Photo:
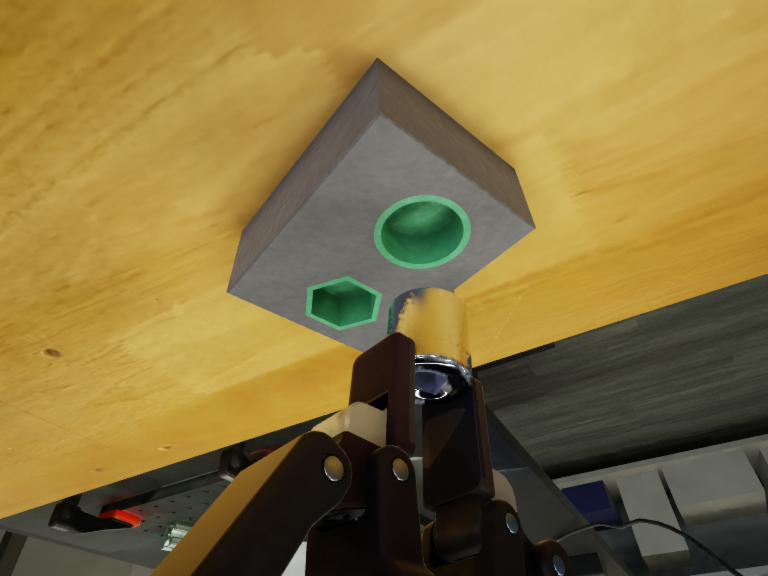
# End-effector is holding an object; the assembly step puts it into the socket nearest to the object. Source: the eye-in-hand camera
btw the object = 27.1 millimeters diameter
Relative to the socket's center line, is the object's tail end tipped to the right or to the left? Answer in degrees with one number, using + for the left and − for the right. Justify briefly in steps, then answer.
Leading end at (428, 313)
20 mm back along its center line: (427, 362)
If it were straight, that would be at (434, 362)
The difference has a component of 6.5 px to the left
At about 3.2 px/mm, that's 6.5 / 3.2 = 2.0 mm
Its tail end leans asin(2.0 / 20) = 6° that way, so its leading end points to the right
=> 6

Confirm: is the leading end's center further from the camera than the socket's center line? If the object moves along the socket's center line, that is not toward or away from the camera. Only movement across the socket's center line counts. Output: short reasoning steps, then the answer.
Leading end at (428, 313), socket at (422, 234)
Gap along the axis ≈ 32.4 mm
Pushed straight in, it lands at (421, 248)
Its miss has a component of 14.1 px further from the camera
Scale that way ≈ 1.95 px/mm
Offset = 14.1 / 1.95 = 7.2 mm
=> Yes

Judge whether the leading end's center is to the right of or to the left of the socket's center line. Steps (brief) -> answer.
Leading end at (428, 313), socket at (422, 234)
Gap along the axis ≈ 32.4 mm
Pushed straight in, it lands at (421, 248)
Its miss has a component of 2.6 px to the left
Scale that way ≈ 2.64 px/mm
Offset = 2.6 / 2.64 = 1.0 mm
=> Left
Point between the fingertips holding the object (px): (417, 369)
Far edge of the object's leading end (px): (431, 337)
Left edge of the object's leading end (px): (389, 315)
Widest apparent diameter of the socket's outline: 83 px
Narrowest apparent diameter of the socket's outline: 62 px
